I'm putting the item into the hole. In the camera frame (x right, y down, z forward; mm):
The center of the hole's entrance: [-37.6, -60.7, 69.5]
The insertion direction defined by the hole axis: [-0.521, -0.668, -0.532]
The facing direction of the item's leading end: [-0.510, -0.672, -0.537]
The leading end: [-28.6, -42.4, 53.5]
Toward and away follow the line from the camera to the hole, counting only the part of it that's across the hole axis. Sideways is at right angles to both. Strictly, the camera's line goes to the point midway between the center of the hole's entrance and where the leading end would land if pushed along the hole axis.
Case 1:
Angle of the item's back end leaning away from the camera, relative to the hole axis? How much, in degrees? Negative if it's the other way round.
0.3

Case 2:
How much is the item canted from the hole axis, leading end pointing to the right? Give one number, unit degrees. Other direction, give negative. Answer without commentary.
0.7

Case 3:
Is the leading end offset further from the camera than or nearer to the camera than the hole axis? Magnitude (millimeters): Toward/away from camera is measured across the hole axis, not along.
24.3 mm nearer

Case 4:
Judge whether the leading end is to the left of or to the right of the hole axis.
left
